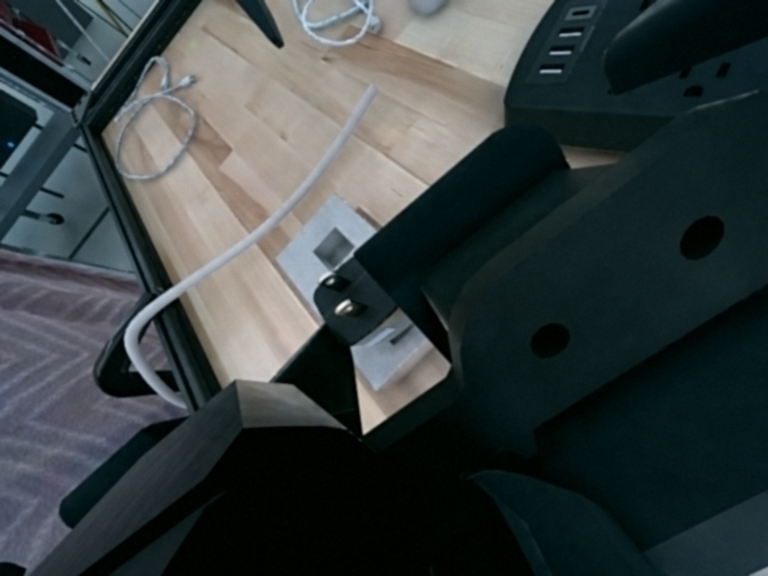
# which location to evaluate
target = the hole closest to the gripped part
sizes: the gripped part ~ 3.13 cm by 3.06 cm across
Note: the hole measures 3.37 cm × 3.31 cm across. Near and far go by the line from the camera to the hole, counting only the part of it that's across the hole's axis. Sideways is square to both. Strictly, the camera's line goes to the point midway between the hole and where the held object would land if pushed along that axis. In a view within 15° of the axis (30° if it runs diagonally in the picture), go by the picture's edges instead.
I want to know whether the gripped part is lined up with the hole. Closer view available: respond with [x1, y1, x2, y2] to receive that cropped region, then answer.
[290, 200, 460, 370]
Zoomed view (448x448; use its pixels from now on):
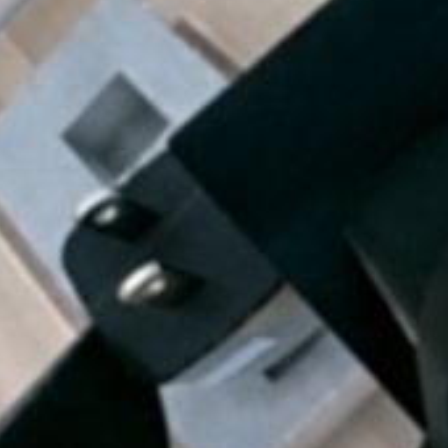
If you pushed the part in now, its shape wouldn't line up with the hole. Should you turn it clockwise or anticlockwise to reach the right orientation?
Turn it anticlockwise.
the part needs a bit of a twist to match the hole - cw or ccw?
ccw
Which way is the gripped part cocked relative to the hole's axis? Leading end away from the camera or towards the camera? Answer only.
Away
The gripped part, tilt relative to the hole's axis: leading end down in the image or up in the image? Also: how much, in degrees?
Up, 2°
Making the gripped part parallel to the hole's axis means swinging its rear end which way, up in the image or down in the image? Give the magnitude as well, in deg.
Up, 2°
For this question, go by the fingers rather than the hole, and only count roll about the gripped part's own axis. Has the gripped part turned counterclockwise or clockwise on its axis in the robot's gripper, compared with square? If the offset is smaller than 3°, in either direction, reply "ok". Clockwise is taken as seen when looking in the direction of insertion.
ok
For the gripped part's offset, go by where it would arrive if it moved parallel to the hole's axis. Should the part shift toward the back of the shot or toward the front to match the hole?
Toward the back
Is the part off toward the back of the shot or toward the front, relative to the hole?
Toward the front
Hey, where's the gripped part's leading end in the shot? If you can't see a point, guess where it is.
(250, 286)
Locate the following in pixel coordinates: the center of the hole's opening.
(263, 290)
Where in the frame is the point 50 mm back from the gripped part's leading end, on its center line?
(126, 247)
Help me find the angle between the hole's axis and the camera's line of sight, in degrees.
22°
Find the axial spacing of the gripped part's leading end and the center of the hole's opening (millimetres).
13.0 mm
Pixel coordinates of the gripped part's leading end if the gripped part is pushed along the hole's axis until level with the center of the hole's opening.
(271, 295)
